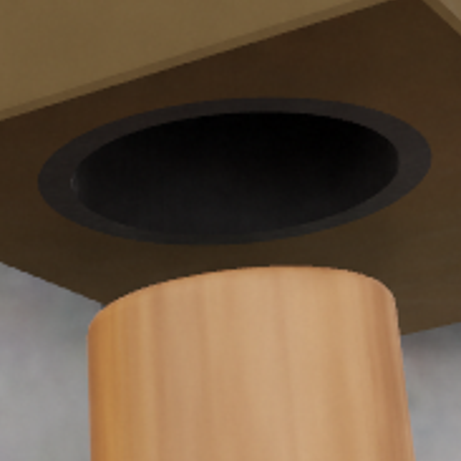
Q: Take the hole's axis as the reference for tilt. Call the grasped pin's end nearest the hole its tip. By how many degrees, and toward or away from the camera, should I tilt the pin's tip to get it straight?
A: 2 degrees, away from the camera.
